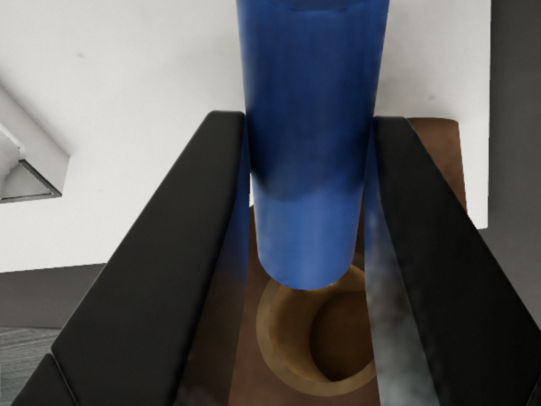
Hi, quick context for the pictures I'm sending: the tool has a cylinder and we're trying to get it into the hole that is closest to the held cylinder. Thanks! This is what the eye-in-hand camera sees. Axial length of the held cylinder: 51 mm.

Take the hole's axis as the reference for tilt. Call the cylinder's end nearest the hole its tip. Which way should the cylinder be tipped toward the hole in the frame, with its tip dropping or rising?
rising
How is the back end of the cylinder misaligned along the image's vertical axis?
Tilted up
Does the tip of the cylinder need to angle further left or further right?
Further right
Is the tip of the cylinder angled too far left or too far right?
Too far left
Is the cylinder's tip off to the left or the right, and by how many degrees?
The left, 14°
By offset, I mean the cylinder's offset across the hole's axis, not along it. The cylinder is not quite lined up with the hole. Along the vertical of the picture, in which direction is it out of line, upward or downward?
Upward
